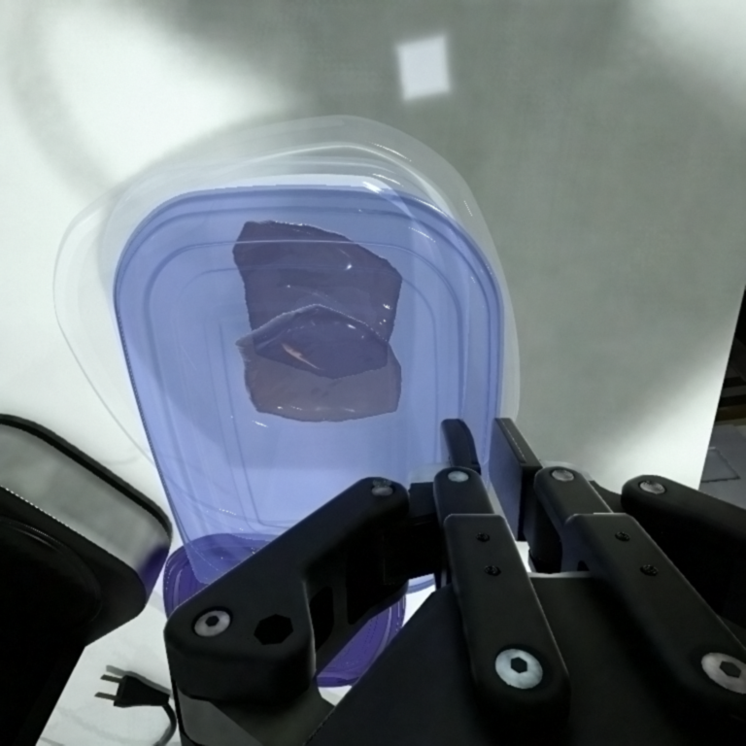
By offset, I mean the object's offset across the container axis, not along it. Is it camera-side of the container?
No.

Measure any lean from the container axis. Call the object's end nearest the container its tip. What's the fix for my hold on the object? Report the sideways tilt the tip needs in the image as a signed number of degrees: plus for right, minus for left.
-4°

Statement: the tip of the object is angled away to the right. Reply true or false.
true

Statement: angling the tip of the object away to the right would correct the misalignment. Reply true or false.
false

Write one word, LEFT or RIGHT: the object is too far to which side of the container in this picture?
RIGHT
